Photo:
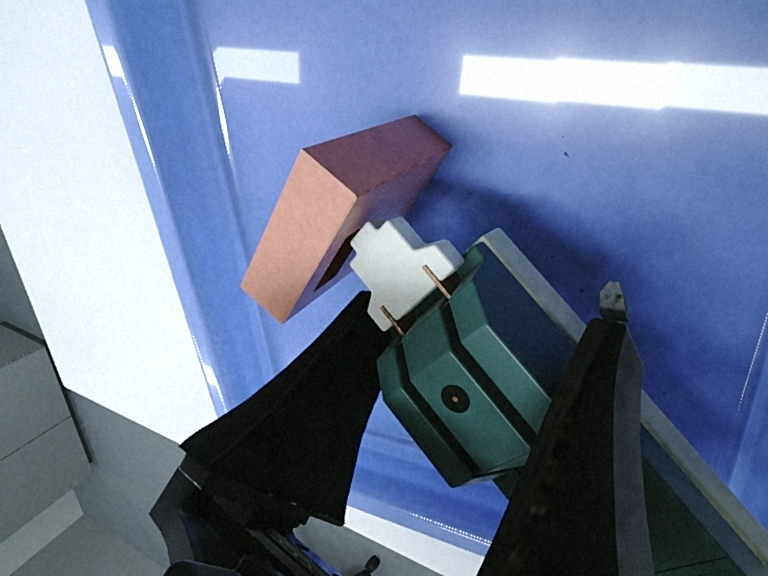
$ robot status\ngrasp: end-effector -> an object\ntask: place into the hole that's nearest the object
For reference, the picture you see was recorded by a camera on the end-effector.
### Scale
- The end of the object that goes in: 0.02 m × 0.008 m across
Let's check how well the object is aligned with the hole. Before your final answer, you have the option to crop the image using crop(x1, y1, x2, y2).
crop(240, 60, 630, 450)
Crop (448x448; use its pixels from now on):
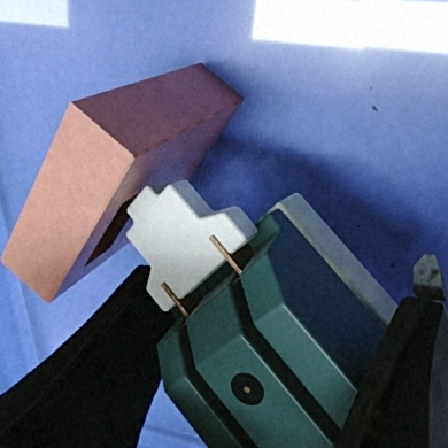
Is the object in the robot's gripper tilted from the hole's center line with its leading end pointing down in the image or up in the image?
Up
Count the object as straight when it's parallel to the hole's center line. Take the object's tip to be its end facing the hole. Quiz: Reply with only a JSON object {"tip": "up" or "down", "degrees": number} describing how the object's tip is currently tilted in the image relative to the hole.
{"tip": "up", "degrees": 9.6}
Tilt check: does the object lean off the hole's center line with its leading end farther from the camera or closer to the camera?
Farther
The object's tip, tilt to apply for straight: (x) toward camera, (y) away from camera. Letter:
x
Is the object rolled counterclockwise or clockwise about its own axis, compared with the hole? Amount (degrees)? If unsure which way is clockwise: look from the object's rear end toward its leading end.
Clockwise, 2.9°
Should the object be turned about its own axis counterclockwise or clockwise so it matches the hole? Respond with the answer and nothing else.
Counterclockwise
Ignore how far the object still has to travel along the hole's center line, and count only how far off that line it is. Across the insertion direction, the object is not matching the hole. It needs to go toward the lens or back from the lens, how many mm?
Back from the lens, 10.6 mm.
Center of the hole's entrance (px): (115, 227)
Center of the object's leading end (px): (144, 194)
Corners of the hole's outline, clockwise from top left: (122, 203), (149, 186), (109, 248), (82, 268)
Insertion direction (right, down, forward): [-0.75, -0.65, 0.09]
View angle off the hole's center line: 78.4°
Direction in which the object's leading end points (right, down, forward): [-0.63, -0.77, 0.14]
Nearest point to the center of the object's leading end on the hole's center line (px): (121, 233)
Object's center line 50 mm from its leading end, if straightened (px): (297, 326)
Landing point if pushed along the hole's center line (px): (137, 189)
